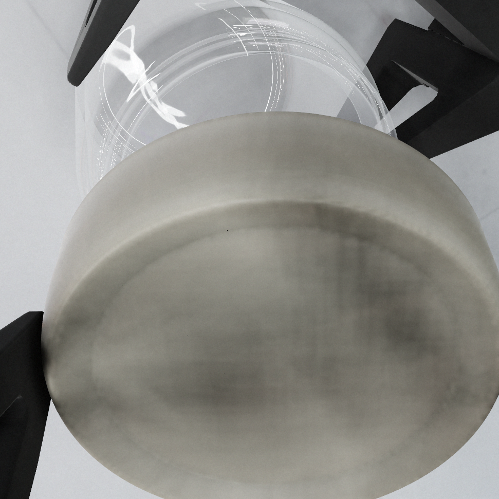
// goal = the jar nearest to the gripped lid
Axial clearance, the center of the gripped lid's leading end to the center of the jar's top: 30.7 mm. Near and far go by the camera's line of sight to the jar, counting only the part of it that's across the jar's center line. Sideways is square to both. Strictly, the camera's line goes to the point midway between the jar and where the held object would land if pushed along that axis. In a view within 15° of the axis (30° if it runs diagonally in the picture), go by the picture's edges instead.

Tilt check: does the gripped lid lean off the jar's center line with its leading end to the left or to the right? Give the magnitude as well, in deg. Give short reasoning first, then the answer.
Leading end at x=274, y=304
20 mm back along its center line: x=277, y=387
If it were straight, that would be at x=308, y=373
The difference has a component of 33.7 px to the left
At about 5.97 px/mm, that's 33.7 / 5.97 = 5.6 mm
Its back end leans asin(5.6 / 20) = 16° that way, so its leading end points to the right
Answer: Right, 16°
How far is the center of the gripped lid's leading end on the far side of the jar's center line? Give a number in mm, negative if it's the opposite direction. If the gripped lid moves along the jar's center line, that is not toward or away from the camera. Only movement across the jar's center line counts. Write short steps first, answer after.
Leading end at x=274, y=304, jar at x=262, y=194
Gap along the axis ≈ 30.7 mm
Pushed straight on, it lands at x=237, y=230
Its miss has a component of 19.0 px further from the camera
Scale that way ≈ 3.59 px/mm
Offset = 19.0 / 3.59 = 5.3 mm
Answer: 5.3
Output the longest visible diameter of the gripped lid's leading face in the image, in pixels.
433 px
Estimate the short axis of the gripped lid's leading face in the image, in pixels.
329 px
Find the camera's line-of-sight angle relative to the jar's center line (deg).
30°
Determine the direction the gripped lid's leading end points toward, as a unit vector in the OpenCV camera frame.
[-0.02, -0.51, 0.86]
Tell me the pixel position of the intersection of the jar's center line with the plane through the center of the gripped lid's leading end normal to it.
x=305, y=261
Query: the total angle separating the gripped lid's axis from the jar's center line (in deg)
16°
